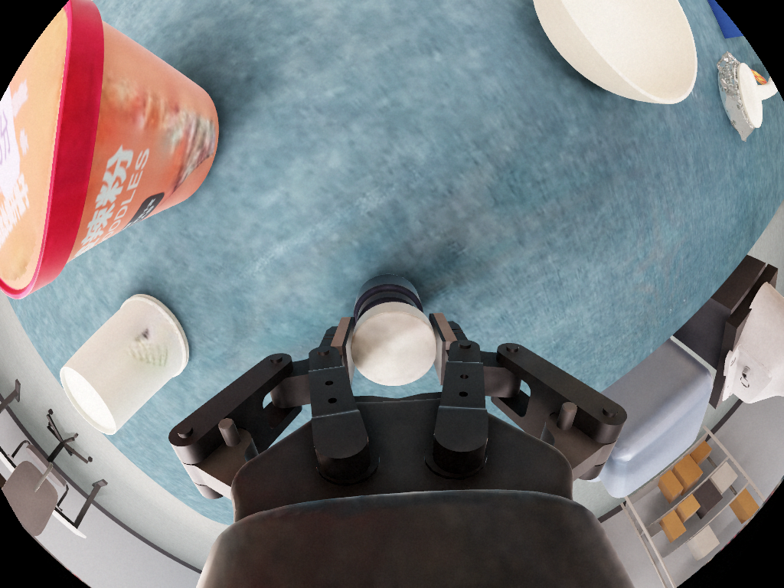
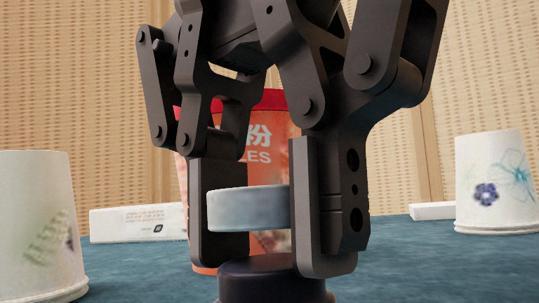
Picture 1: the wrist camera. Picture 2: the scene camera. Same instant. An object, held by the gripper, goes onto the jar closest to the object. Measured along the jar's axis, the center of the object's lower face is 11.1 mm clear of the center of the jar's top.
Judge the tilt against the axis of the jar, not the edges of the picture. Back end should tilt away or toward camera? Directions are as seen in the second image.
toward
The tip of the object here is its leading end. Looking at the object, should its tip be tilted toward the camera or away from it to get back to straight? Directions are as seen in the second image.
away
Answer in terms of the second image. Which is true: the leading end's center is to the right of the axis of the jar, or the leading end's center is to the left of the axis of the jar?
right
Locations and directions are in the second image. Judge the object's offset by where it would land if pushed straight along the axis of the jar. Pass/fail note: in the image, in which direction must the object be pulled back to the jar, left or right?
Left
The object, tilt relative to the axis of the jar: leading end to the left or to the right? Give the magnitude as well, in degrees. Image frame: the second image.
1° left
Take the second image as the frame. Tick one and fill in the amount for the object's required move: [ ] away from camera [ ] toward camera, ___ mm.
Away from camera, 1.0 mm
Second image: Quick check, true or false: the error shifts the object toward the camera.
True
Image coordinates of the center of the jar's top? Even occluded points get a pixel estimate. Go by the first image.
(389, 328)
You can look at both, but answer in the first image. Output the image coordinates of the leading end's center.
(393, 339)
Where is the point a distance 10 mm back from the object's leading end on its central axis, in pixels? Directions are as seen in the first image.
(394, 349)
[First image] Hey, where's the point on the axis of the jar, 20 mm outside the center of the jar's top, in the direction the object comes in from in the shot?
(391, 349)
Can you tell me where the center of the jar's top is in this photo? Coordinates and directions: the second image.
(269, 261)
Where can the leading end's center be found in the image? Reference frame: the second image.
(270, 226)
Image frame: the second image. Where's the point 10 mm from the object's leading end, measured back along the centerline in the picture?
(268, 195)
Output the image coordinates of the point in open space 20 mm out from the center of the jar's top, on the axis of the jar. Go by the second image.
(264, 199)
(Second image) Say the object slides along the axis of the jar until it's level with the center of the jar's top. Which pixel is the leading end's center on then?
(273, 261)
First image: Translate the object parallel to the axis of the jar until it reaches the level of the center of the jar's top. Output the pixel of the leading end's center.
(392, 328)
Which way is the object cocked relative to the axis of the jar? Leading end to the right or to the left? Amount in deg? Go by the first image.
1° right
